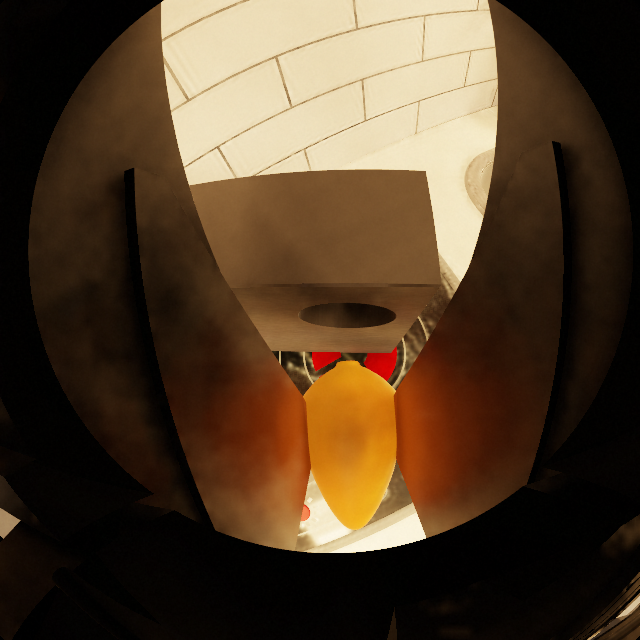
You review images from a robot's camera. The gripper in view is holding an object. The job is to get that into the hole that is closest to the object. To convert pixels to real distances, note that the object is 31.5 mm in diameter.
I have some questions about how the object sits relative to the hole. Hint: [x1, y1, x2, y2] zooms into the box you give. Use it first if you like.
[180, 260, 490, 570]
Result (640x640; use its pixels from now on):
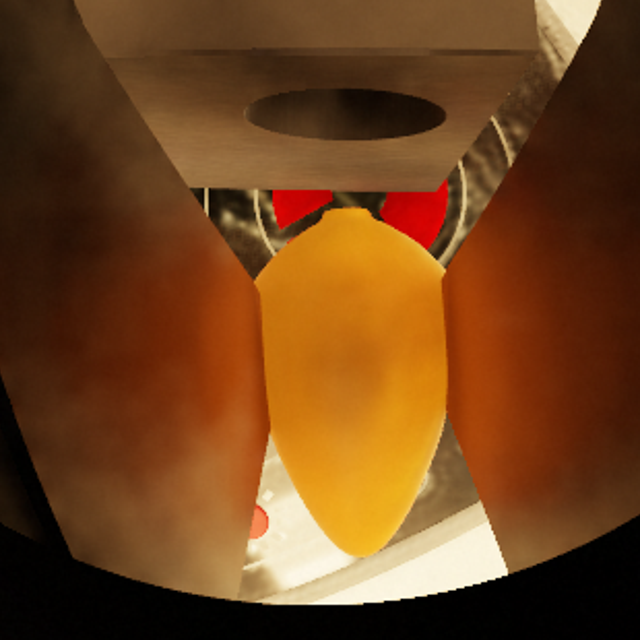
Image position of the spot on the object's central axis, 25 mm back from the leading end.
[355, 367]
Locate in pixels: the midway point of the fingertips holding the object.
[345, 333]
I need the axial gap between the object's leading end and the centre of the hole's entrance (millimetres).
14.2
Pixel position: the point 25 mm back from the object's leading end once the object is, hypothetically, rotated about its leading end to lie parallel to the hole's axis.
[340, 367]
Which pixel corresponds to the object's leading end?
[345, 208]
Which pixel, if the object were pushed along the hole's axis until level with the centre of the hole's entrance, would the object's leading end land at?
[347, 121]
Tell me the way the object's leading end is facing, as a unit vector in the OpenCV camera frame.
[-0.05, -0.97, 0.25]
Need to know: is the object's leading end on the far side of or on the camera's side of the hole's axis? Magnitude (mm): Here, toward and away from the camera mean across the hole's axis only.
1.8 mm to the far side
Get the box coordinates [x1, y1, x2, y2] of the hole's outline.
[243, 88, 446, 140]
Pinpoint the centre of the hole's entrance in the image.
[345, 118]
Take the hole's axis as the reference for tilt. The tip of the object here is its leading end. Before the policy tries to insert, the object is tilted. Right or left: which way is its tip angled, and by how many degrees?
Left, 5 degrees
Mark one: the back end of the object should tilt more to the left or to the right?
left
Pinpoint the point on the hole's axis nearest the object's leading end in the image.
[343, 207]
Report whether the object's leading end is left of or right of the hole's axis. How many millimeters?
0.3 mm right
